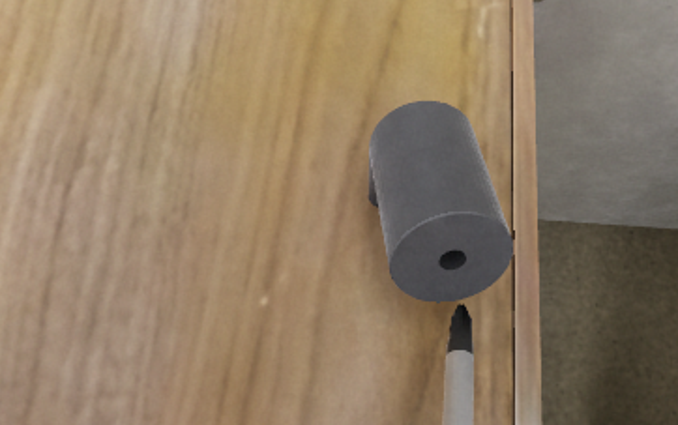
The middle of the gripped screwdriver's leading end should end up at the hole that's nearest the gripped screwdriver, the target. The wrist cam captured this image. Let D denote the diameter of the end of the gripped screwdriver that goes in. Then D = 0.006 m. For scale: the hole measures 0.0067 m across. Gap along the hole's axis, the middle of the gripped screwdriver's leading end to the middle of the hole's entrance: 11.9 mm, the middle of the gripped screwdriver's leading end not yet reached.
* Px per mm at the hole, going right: 4.2
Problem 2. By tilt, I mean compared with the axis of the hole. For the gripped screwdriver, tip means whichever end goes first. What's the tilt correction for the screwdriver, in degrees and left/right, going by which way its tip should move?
13° left
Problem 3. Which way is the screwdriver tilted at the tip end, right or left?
Right
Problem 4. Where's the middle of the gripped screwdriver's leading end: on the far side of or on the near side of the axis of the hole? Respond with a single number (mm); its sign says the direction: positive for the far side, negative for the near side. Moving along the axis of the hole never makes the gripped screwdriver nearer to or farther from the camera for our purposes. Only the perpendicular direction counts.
2.6
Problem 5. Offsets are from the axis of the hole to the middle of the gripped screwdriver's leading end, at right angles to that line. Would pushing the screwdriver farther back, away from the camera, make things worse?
Yes
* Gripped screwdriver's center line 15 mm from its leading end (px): (459, 362)
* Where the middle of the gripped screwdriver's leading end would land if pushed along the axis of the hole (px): (451, 268)
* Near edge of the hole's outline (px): (450, 250)
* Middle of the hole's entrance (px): (452, 260)
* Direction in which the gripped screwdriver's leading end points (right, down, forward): [-0.03, -0.66, 0.75]
